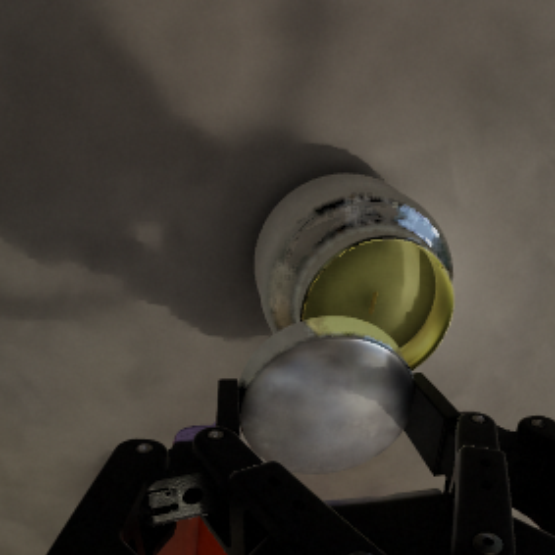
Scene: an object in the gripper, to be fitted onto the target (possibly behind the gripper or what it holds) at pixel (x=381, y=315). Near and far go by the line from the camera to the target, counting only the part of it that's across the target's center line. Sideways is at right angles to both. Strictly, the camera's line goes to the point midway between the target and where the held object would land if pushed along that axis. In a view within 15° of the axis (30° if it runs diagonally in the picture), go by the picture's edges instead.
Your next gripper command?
Shift the object 30 mm to the right and 18 mm toward the viewer. Then push it straight on.
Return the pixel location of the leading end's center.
(324, 392)
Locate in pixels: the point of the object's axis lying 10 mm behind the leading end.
(328, 408)
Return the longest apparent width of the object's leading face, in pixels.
171 px
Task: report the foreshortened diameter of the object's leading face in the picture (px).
134 px
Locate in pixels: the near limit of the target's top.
(350, 244)
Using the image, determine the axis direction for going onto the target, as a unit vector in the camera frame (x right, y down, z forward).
[-0.06, -0.45, 0.89]
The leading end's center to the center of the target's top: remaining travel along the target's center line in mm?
1 mm
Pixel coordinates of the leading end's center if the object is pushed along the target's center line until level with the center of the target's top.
(323, 389)
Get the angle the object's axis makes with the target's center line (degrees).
2°
